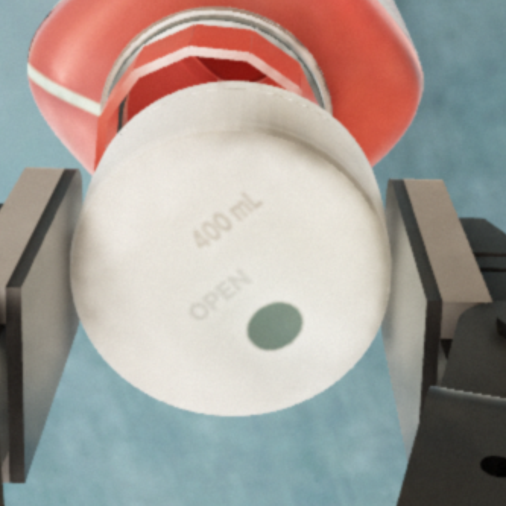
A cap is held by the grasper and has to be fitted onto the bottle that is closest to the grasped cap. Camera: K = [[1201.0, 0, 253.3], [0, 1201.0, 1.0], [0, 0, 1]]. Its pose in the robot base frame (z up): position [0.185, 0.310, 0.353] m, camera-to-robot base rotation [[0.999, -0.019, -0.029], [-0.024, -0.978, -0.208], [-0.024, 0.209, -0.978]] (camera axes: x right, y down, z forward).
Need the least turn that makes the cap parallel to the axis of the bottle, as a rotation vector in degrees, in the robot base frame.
[-4, 0, 0]
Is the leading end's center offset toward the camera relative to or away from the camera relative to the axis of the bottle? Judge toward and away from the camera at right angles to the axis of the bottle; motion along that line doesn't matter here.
Away
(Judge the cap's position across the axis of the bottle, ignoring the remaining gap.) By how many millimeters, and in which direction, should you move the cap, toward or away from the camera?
2.8 mm toward the camera
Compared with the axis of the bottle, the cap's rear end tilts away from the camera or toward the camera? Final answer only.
Away
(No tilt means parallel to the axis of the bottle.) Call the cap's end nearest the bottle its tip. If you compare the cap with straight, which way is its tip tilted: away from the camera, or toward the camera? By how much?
Toward the camera, 3 degrees
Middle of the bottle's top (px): (208, 158)
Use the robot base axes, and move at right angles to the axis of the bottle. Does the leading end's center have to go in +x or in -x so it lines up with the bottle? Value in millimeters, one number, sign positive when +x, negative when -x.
-4.5
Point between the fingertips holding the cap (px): (231, 260)
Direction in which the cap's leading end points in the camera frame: [0.02, -0.27, 0.96]
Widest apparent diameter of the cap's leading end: 293 px
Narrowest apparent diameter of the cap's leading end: 266 px
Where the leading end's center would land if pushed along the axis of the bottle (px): (238, 180)
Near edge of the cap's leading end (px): (254, 81)
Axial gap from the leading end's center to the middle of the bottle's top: 14.8 mm
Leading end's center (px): (234, 218)
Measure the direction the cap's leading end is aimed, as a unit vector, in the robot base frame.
[-0.01, 0.06, -1.00]
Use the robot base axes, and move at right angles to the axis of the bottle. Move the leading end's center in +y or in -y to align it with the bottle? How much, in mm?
+y, 3.5 mm
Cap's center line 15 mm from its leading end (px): (231, 271)
